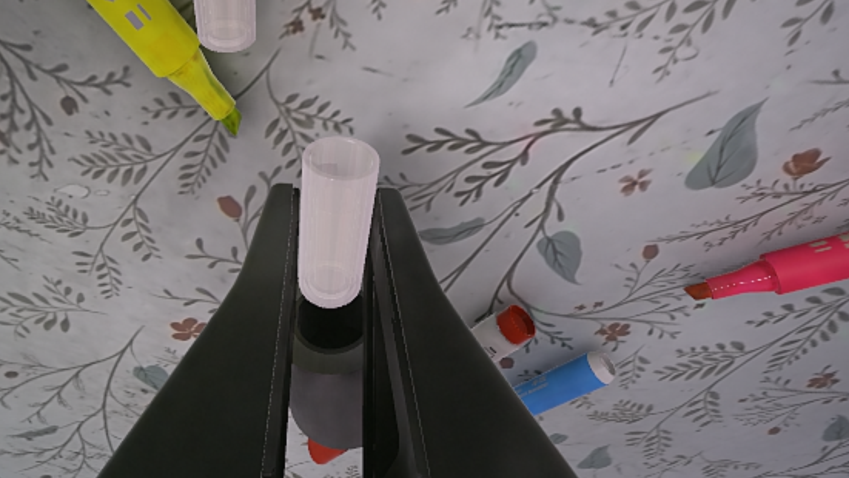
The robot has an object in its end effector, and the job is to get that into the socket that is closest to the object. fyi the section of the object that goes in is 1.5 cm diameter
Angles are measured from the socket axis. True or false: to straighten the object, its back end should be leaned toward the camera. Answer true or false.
true
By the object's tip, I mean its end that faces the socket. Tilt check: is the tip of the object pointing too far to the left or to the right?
left
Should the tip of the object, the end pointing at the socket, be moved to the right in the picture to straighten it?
Yes
